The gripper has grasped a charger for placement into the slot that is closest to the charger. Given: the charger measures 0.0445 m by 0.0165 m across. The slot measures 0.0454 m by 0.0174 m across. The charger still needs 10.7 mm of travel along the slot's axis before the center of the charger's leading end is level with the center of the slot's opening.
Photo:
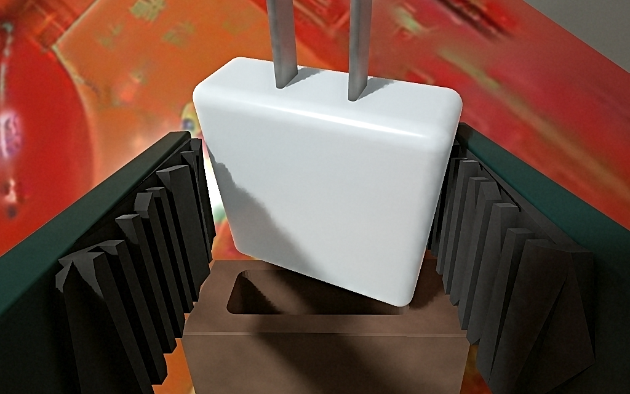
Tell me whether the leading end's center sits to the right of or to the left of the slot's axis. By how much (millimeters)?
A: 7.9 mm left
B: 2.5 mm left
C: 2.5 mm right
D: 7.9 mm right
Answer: C

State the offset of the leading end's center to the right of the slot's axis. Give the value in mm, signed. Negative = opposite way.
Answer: +2.5

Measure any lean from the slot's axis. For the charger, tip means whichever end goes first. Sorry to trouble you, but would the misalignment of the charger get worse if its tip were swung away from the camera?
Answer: Yes

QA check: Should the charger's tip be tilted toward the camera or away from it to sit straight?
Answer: The tip should be tilted 16° toward the camera.

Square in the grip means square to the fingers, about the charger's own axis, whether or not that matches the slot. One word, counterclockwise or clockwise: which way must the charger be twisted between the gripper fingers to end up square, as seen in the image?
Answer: counterclockwise

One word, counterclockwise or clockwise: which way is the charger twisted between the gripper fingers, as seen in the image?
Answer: clockwise

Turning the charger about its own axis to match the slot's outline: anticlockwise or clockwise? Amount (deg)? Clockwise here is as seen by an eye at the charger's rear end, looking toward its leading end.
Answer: 22° anticlockwise

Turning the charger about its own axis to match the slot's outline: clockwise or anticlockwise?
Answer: Anticlockwise
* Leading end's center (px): (326, 257)
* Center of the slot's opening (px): (317, 290)
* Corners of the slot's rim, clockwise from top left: (239, 269), (399, 269), (411, 315), (223, 314)
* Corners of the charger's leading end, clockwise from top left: (264, 213), (420, 260), (405, 313), (235, 254)
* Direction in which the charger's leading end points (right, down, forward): [0.04, 0.73, 0.68]
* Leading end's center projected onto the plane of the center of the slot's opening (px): (327, 290)
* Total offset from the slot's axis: 2.5 mm
